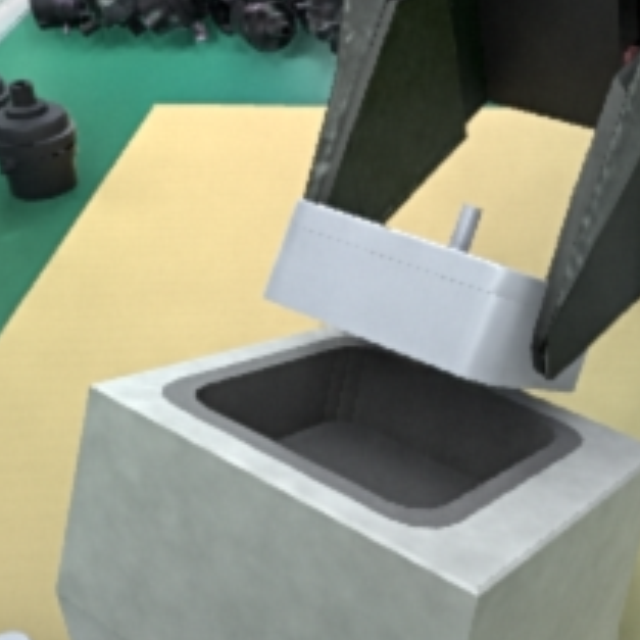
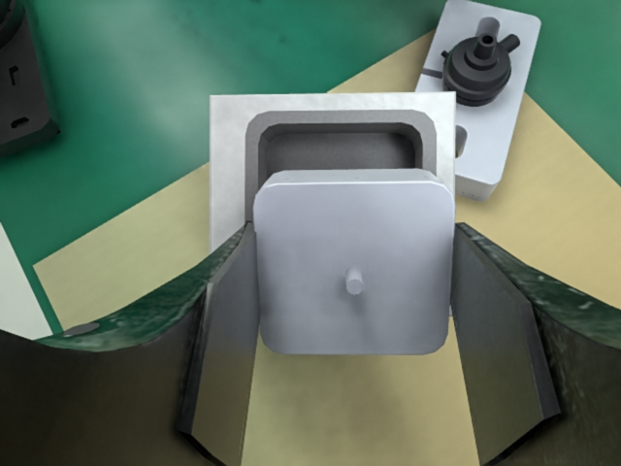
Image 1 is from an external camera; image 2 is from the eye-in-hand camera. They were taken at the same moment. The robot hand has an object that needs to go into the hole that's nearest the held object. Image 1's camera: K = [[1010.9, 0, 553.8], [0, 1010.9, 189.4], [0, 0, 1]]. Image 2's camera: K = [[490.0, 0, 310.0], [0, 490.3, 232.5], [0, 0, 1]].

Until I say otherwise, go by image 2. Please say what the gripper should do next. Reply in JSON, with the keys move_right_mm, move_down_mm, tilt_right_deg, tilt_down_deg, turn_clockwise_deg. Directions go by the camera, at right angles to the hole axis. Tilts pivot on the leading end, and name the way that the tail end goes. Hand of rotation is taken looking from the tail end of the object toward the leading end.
{"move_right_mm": -4.0, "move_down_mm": -16.3, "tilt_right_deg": -2, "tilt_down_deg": -15, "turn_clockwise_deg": 1}
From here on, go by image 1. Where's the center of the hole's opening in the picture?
(384, 414)
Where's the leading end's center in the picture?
(425, 346)
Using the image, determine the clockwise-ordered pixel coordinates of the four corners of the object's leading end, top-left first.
(247, 292), (384, 318), (583, 393), (481, 384)
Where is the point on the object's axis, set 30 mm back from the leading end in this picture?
(471, 211)
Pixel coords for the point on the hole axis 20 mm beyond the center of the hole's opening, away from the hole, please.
(405, 318)
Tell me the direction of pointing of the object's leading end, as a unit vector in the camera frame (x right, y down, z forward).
[-0.32, 0.94, -0.09]
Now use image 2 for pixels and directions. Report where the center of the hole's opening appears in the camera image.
(339, 200)
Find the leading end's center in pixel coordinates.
(350, 249)
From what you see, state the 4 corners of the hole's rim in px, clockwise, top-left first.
(258, 123), (423, 122), (421, 279), (257, 277)
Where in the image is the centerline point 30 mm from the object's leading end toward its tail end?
(354, 285)
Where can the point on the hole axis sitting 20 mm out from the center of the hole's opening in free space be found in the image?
(337, 197)
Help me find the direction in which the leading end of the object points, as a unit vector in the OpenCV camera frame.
[0.05, -0.28, 0.96]
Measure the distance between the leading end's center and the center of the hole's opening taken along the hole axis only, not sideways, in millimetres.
10 mm
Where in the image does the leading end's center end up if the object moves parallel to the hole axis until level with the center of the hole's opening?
(350, 248)
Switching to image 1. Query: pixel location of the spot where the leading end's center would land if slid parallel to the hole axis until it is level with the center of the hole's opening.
(415, 388)
